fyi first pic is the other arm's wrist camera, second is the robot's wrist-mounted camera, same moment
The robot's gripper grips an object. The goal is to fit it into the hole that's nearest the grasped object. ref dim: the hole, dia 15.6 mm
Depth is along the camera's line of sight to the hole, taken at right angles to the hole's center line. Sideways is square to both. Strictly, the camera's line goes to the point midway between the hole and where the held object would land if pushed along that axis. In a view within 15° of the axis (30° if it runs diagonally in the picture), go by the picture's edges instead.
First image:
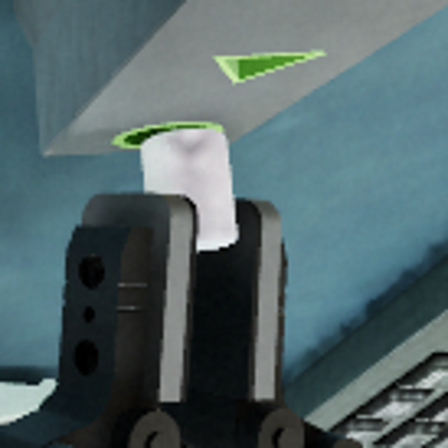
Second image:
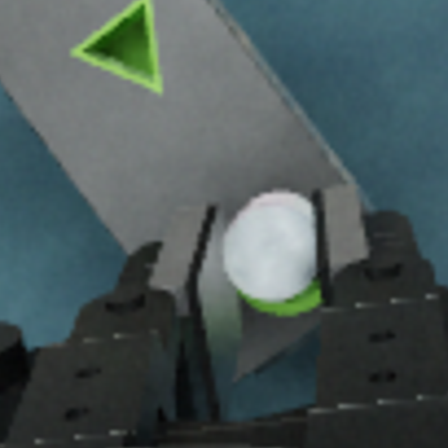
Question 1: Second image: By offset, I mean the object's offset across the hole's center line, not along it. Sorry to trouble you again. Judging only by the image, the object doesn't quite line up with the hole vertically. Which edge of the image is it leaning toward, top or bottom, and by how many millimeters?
Top, 3.7 mm

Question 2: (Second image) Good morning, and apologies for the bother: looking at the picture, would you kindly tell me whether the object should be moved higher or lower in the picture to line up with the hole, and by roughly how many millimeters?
Lower, by 3.7 mm
